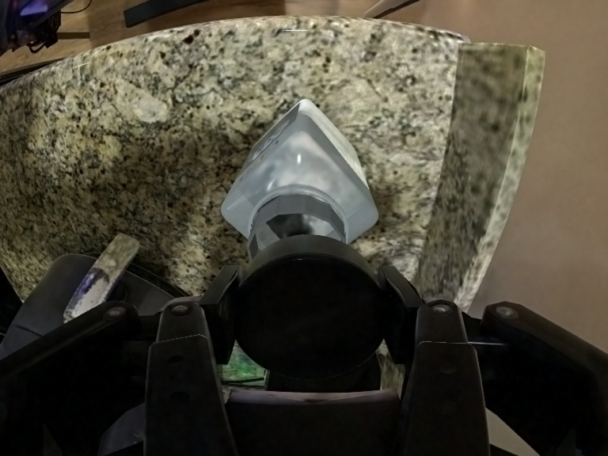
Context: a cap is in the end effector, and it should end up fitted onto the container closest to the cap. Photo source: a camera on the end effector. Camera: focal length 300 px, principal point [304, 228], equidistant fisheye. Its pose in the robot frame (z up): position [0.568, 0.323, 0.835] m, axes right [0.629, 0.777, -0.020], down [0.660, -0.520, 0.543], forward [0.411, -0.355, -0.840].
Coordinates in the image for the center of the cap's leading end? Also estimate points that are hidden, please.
[309, 298]
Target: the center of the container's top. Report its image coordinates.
[296, 254]
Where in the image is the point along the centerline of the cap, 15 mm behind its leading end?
[309, 322]
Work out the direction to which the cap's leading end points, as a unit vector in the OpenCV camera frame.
[0.01, -0.35, 0.94]
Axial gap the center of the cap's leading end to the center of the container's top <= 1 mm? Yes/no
No
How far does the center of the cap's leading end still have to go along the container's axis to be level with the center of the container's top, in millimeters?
33.3 mm
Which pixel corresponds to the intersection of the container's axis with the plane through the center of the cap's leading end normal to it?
[293, 304]
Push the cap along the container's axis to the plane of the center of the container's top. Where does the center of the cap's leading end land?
[310, 248]
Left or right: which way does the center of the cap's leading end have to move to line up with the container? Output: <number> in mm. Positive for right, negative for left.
-6.3
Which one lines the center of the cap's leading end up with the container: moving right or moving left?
Left
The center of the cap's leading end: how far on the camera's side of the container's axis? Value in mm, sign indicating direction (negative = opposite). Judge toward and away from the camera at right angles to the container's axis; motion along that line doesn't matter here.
3.7
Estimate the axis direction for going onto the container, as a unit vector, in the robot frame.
[0.00, 0.00, -1.00]
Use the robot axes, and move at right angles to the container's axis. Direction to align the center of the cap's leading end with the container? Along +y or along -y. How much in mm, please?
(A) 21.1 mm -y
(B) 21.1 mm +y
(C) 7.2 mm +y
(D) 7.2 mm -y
D
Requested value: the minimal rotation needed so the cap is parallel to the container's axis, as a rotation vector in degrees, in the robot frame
[8, 9, 0]
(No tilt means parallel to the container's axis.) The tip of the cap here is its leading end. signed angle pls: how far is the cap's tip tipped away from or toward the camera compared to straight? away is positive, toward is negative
+12.3°
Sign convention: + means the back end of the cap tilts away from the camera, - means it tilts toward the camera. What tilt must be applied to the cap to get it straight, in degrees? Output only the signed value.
+12.3
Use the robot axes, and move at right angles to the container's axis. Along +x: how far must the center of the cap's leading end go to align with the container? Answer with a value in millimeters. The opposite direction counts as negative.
-1.3
